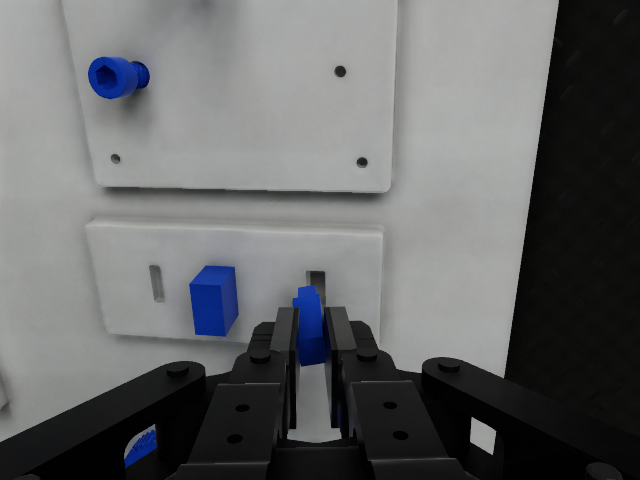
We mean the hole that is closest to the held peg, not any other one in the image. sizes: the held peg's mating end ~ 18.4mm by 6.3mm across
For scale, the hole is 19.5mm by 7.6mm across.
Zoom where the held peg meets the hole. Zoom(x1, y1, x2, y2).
zoom(250, 240, 370, 360)
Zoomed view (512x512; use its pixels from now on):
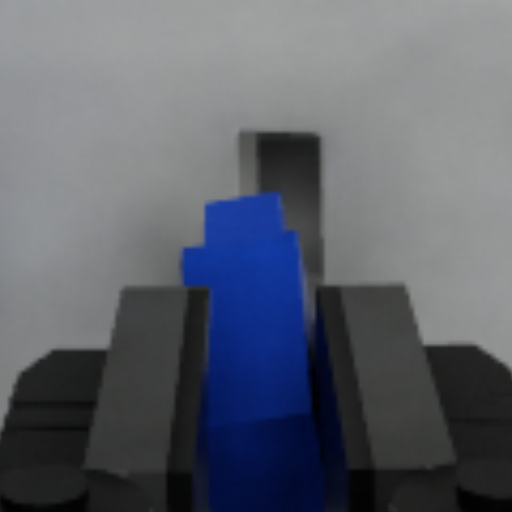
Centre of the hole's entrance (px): [280, 231]
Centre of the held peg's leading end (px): [260, 293]
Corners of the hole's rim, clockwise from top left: [236, 131], [321, 135], [323, 329], [241, 324]
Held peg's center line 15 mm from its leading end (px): [262, 389]
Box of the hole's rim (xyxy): [236, 131, 323, 329]
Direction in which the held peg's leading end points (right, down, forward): [-0.03, -0.37, 0.93]
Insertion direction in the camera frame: [0.14, -0.35, 0.92]
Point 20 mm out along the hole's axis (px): [243, 345]
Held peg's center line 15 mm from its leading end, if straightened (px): [230, 387]
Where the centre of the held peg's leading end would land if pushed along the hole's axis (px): [281, 229]
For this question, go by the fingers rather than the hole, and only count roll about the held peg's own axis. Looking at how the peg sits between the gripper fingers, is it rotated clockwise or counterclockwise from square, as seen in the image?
Counterclockwise
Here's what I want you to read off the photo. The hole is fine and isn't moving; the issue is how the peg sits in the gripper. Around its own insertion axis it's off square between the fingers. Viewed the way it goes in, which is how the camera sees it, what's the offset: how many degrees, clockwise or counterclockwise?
10 degrees counterclockwise
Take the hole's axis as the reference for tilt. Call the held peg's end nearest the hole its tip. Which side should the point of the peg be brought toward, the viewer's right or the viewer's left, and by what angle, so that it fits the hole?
The viewer's right, 9°
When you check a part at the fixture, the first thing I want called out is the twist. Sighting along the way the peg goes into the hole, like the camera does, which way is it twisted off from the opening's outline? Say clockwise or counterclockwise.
counterclockwise
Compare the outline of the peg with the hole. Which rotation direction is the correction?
Clockwise
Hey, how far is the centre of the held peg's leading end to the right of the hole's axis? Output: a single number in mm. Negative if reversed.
0.0
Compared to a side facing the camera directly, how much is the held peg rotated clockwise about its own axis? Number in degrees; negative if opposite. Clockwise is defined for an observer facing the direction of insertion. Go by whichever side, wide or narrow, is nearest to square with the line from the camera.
-9
